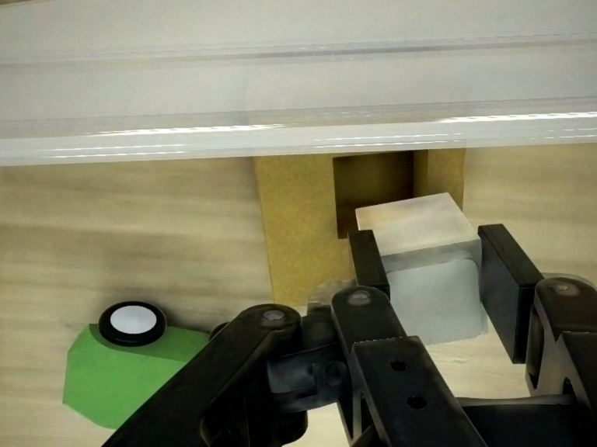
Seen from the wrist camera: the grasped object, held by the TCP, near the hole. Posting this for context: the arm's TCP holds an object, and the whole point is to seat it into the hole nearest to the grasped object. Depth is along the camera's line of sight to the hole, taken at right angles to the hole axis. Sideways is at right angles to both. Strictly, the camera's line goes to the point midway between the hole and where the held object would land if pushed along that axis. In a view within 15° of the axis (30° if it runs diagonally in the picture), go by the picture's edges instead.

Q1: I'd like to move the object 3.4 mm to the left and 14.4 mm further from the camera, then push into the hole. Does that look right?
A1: Not yet. That move goes the wrong way. Swing the object's tail end 6° further from the camera, pivoting on its leading end. Twist it 6° clockwise, as seen from its tail end. Move the object 3.4 mm to the left and 14.4 mm nearer to the camera. Then push it straight in.
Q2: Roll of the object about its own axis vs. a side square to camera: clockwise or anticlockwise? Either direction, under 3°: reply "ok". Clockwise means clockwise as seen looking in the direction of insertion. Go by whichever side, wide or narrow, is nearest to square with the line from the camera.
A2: clockwise
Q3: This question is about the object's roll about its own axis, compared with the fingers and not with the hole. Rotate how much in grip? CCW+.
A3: -7°
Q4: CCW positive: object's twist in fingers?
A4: +7°
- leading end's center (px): (406, 241)
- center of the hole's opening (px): (381, 195)
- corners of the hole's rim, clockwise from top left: (332, 157), (428, 148), (426, 231), (337, 239)
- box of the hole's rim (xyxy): [332, 148, 428, 239]
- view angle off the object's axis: 27°
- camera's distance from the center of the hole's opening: 20.4 cm
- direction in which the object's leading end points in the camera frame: [0.01, -0.39, 0.92]
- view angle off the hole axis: 27°
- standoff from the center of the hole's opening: 11.6 mm
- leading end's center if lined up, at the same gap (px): (385, 210)
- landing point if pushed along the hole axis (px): (401, 225)
